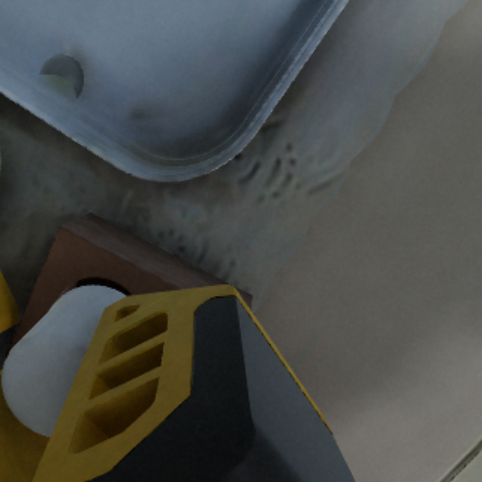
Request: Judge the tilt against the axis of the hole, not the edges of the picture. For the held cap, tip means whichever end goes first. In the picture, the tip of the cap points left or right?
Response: right

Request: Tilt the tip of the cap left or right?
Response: Left

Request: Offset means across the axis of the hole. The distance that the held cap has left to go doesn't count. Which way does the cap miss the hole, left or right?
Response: right

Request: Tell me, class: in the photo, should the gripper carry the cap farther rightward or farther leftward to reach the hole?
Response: It should carry it farther leftward.

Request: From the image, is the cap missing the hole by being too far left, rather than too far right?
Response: No

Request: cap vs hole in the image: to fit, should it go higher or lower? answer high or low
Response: low

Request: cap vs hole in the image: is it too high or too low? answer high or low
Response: high

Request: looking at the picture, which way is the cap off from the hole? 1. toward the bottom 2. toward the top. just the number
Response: 2
